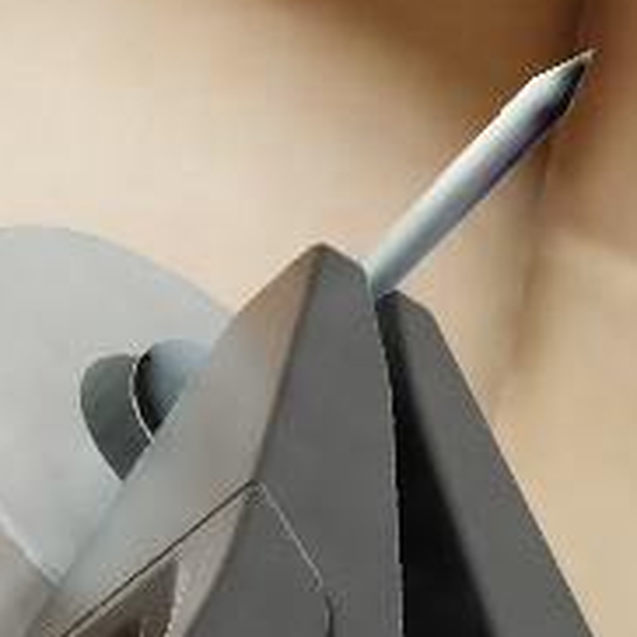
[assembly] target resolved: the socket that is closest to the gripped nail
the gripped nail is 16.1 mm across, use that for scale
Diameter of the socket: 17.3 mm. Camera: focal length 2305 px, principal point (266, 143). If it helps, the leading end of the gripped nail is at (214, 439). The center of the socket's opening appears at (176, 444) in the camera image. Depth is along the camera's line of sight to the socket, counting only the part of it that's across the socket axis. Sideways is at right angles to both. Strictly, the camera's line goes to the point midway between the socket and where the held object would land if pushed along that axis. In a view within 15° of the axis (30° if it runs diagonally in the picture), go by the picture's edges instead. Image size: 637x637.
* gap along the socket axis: 2.7 mm
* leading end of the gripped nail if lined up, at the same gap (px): (198, 421)
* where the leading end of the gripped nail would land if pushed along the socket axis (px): (192, 462)
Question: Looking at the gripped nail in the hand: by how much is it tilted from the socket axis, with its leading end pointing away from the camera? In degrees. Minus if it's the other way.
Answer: -1
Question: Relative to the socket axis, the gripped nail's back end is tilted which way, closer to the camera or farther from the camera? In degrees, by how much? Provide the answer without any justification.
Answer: farther, 1°
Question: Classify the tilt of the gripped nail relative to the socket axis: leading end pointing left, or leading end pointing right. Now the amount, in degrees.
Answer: 0°
